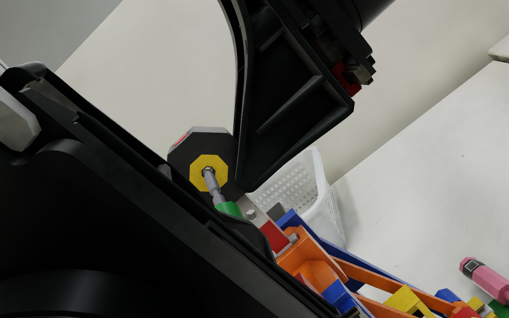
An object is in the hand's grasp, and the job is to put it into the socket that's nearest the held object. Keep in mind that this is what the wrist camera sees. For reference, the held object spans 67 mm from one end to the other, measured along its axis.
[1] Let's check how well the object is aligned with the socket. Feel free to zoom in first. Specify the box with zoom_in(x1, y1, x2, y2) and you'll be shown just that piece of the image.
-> zoom_in(140, 110, 240, 210)
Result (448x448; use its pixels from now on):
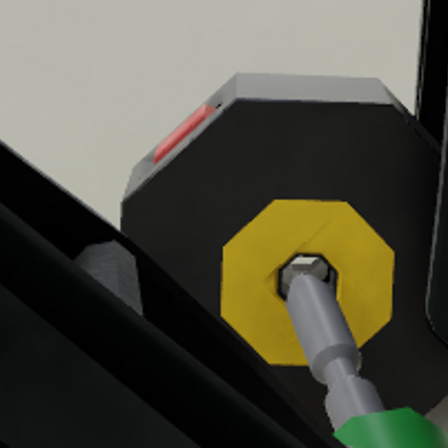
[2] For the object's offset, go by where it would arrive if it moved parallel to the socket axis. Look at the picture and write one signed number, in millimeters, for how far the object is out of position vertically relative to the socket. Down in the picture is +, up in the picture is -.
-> -4.0 mm
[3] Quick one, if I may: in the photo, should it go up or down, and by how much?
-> Down, 4.0 mm
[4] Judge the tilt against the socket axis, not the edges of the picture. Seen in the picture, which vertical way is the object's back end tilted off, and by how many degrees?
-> Down, 24°
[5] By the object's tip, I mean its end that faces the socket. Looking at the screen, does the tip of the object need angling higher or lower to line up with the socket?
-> Lower
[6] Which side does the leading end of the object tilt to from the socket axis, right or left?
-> Left
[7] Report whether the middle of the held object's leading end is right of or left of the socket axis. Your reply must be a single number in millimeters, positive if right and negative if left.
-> -1.2
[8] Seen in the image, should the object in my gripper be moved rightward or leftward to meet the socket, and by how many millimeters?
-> Rightward, 1.2 mm
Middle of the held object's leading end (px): (302, 281)
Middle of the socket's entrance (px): (307, 283)
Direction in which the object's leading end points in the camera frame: [-0.33, -0.56, 0.76]
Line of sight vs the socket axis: 13°
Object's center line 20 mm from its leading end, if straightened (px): (308, 321)
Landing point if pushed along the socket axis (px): (298, 253)
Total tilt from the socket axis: 27°
